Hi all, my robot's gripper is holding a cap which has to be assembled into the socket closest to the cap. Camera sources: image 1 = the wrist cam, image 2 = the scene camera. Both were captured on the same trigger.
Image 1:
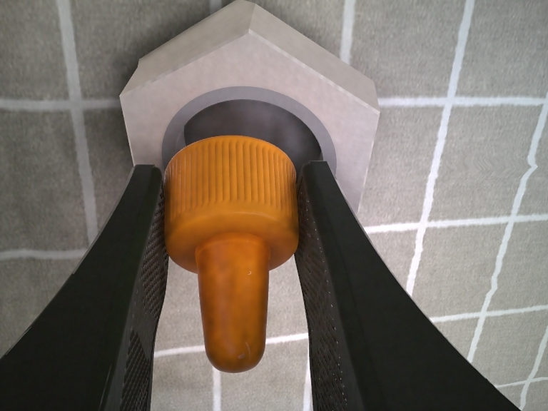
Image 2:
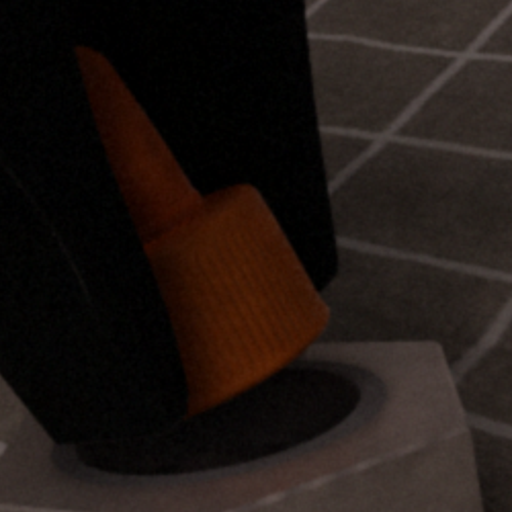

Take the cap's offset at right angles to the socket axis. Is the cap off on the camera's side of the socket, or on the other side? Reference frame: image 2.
the other side

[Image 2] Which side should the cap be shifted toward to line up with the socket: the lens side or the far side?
the lens side

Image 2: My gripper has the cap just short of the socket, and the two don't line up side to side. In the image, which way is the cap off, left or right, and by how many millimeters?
Right, 2 mm

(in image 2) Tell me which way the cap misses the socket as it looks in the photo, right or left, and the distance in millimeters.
Right, 2 millimeters

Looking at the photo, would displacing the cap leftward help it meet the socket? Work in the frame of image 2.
Yes

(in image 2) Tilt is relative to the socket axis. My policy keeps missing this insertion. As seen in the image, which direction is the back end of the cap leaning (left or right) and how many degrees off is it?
Left, 15 degrees

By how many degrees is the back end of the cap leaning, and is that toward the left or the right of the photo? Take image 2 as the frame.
15°, toward the left.

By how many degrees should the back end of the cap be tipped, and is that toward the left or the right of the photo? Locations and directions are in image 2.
15°, toward the right.
